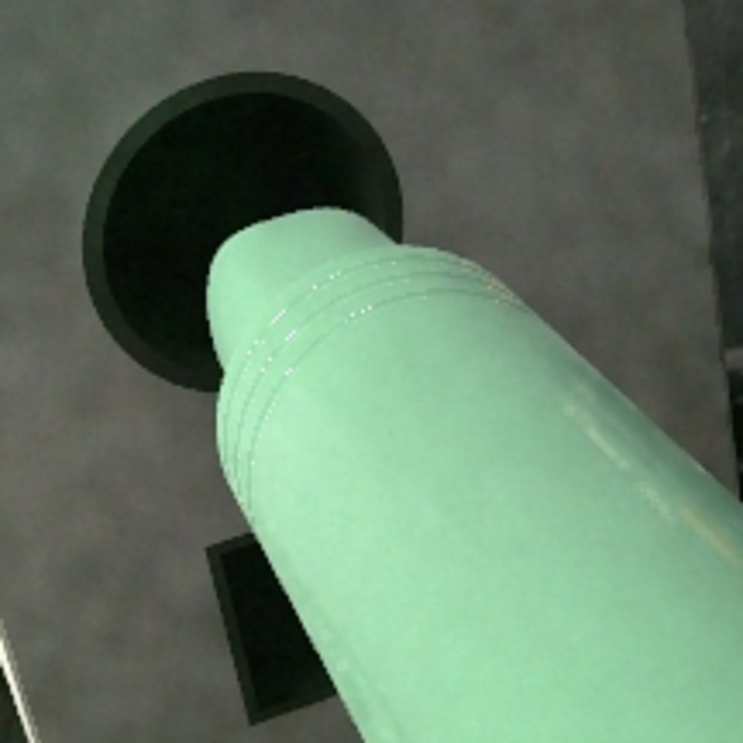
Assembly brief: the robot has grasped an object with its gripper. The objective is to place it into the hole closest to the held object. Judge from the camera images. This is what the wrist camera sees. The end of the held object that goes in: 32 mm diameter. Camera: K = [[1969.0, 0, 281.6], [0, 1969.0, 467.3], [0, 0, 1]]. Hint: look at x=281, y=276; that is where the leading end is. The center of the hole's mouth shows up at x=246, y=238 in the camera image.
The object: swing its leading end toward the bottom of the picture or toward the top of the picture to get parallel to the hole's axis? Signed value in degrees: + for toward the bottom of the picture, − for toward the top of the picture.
1
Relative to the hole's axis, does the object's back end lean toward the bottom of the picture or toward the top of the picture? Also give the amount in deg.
1° down
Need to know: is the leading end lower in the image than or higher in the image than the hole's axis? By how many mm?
1 mm higher
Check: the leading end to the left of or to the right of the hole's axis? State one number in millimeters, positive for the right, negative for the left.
-1
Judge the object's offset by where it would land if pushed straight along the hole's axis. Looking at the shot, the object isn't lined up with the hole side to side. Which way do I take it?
Right
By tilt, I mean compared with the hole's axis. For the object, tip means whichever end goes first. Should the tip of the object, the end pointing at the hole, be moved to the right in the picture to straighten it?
No
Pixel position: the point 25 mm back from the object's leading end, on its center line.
x=347, y=362
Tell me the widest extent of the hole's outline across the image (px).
294
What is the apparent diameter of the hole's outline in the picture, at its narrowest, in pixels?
268
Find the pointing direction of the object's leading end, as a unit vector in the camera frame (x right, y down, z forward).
[-0.26, -0.42, 0.87]
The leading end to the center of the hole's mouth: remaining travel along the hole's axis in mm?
18 mm
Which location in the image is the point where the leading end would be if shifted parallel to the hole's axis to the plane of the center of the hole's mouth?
x=236, y=229
